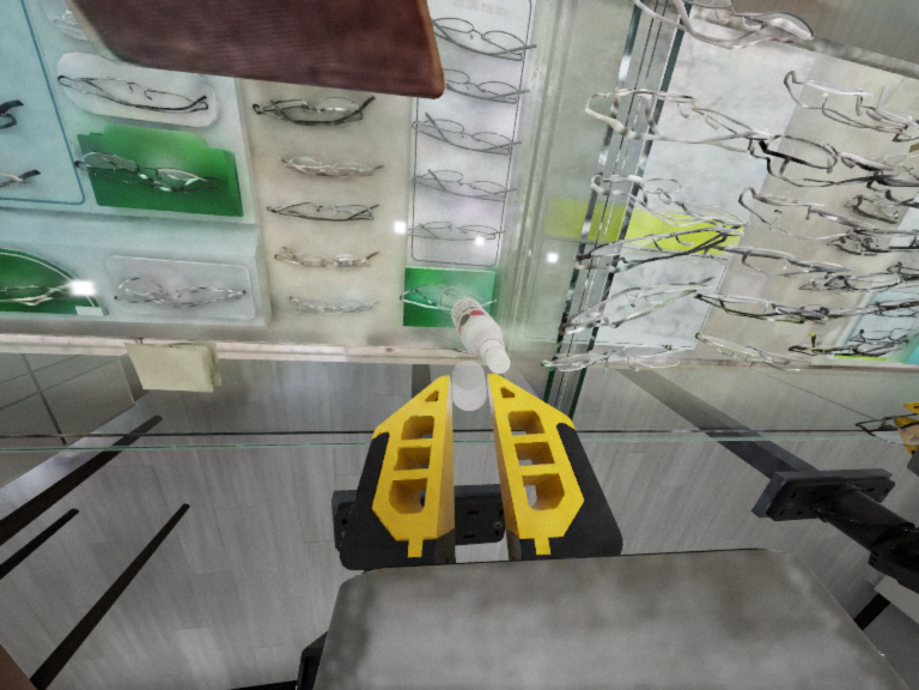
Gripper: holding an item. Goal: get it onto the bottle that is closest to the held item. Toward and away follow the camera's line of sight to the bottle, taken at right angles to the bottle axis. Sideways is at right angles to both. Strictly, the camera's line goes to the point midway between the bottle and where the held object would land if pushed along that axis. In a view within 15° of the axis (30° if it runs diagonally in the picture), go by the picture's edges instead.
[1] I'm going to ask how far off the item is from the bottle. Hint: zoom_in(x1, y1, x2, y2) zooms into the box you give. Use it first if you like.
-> zoom_in(400, 300, 540, 440)
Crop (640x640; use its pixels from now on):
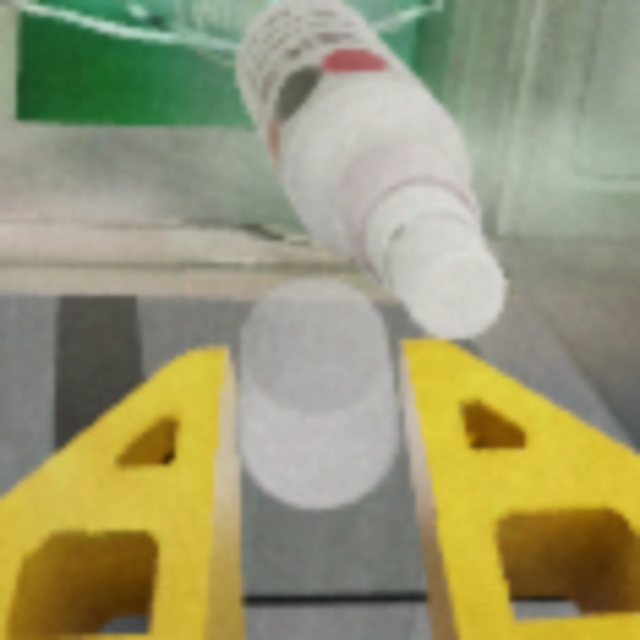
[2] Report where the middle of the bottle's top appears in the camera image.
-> x=459, y=299
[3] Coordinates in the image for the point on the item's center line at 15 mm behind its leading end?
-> x=315, y=398
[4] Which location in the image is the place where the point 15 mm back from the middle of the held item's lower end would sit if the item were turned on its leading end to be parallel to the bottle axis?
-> x=338, y=414
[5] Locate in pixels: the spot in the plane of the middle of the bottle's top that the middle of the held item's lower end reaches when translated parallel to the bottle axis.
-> x=292, y=287
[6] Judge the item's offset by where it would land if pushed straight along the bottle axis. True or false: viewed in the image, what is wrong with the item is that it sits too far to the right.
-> False
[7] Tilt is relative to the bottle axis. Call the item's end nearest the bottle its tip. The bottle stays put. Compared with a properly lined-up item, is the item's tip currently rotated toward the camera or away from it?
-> The tip is rotated 10° away from the camera.
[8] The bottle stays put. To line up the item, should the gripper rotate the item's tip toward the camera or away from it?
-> Rotate the tip 10° toward the camera.
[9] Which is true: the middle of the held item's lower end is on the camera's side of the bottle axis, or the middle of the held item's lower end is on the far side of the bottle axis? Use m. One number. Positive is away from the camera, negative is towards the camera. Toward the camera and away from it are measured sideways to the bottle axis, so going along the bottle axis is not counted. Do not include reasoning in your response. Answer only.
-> -0.012
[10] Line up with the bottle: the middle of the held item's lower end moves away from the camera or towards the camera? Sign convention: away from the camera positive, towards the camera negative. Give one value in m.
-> 0.012
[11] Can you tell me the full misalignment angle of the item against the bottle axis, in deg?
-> 11
